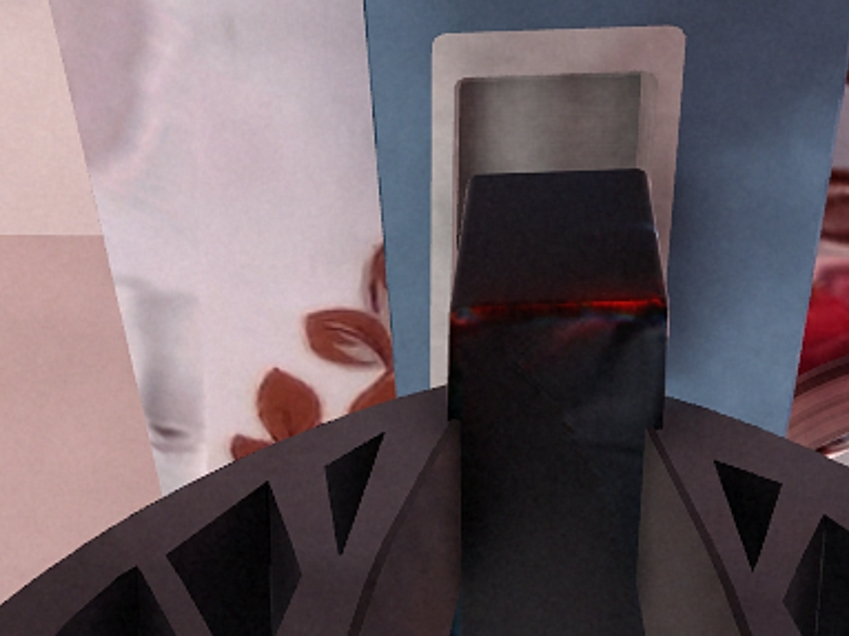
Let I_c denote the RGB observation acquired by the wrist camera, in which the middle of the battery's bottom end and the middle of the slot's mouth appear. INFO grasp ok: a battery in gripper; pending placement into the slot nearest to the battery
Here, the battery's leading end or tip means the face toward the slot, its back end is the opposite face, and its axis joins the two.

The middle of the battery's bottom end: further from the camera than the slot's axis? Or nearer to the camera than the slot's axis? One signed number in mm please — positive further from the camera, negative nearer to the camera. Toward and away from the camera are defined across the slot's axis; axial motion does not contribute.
6

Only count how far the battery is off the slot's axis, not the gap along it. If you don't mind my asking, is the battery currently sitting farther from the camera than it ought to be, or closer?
farther

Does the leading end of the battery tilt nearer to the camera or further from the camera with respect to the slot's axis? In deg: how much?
15 degrees further

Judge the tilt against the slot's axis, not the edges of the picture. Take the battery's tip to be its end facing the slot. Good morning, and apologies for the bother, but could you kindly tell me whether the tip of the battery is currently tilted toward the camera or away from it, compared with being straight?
Away
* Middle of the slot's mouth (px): (544, 256)
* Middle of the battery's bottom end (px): (547, 365)
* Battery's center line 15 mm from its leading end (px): (547, 456)
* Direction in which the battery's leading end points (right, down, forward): [0.00, -0.35, 0.93]
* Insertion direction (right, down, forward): [-0.01, -0.58, 0.81]
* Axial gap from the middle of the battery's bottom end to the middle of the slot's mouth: 9 mm
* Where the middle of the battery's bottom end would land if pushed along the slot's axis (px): (546, 299)
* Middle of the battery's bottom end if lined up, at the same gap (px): (544, 321)
